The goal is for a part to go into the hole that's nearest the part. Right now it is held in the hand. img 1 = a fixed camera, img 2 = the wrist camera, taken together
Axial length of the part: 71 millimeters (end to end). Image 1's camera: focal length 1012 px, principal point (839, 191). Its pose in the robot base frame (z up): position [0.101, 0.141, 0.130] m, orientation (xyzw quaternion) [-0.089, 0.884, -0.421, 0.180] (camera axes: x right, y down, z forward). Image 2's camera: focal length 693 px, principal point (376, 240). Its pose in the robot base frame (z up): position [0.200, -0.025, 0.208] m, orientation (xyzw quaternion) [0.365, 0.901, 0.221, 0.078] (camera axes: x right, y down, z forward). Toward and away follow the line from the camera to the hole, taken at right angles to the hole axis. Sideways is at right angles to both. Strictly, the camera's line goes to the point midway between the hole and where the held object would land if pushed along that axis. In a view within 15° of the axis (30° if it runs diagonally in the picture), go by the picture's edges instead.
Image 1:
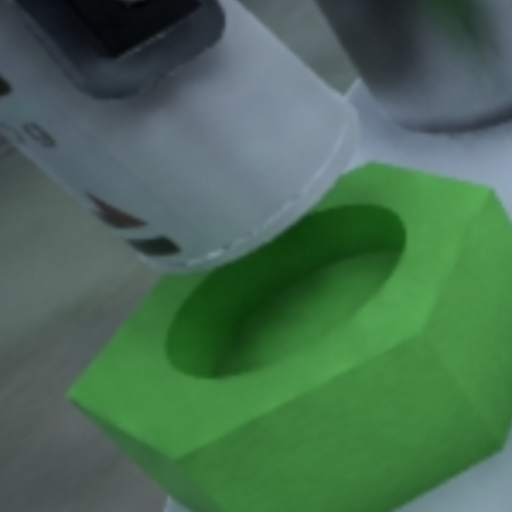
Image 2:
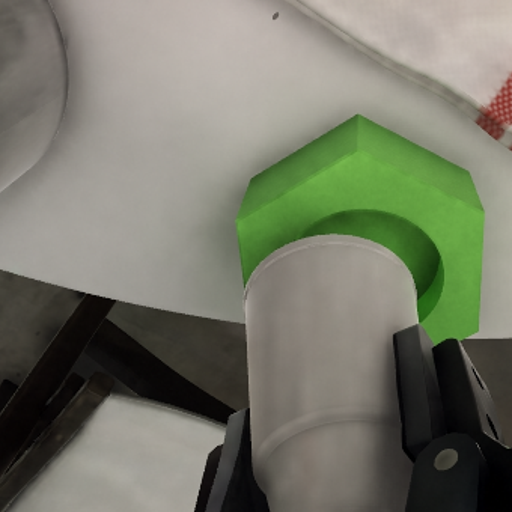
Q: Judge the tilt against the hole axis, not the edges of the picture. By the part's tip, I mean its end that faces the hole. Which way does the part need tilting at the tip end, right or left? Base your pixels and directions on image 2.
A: Right
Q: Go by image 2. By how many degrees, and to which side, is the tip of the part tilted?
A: 5° to the left
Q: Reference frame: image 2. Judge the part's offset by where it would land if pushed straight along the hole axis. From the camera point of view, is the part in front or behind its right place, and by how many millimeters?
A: In front, 3 mm
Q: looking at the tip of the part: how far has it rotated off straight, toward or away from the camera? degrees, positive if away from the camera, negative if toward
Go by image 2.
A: -7°
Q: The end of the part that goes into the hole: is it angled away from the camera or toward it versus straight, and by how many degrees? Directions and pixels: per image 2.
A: Toward the camera, 7°
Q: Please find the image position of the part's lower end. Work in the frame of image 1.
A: (254, 180)
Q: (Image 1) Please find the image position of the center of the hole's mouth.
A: (288, 283)
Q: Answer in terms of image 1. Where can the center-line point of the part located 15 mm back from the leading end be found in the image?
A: (194, 122)
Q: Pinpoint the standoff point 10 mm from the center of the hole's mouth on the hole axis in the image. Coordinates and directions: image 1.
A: (258, 243)
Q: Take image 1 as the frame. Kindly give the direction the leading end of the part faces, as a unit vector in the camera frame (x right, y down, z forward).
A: [0.31, 0.68, 0.67]
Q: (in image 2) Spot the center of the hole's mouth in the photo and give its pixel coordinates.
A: (362, 279)
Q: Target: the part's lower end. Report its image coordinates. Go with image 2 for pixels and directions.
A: (330, 301)
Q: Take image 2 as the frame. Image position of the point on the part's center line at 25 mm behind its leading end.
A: (335, 367)
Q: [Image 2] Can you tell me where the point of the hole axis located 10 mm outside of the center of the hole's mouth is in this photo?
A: (362, 297)
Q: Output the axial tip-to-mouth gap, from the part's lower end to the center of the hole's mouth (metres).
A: 0.018
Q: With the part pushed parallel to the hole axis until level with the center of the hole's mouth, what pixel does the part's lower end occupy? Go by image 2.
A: (332, 268)
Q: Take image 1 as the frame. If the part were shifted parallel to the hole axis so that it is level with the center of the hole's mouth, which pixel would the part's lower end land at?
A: (306, 251)
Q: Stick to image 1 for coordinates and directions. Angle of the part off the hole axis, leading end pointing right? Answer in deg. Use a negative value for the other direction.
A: 8
